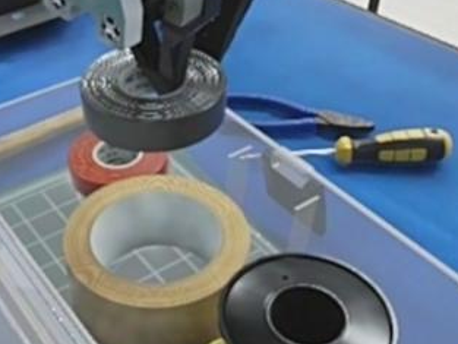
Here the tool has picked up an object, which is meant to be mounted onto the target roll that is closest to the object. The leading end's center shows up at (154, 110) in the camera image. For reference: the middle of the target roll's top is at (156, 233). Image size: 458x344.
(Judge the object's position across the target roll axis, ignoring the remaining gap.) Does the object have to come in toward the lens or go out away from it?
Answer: in
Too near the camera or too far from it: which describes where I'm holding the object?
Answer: Too far from it.
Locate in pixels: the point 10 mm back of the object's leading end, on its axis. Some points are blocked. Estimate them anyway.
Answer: (153, 94)
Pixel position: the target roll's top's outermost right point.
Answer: (250, 230)
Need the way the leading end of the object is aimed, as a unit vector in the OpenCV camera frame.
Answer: [0.02, 0.75, 0.66]
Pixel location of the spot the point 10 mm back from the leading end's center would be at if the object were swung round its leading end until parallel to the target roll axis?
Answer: (154, 94)
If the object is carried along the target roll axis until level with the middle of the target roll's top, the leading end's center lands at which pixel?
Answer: (157, 212)
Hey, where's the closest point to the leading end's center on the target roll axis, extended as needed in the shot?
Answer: (152, 130)
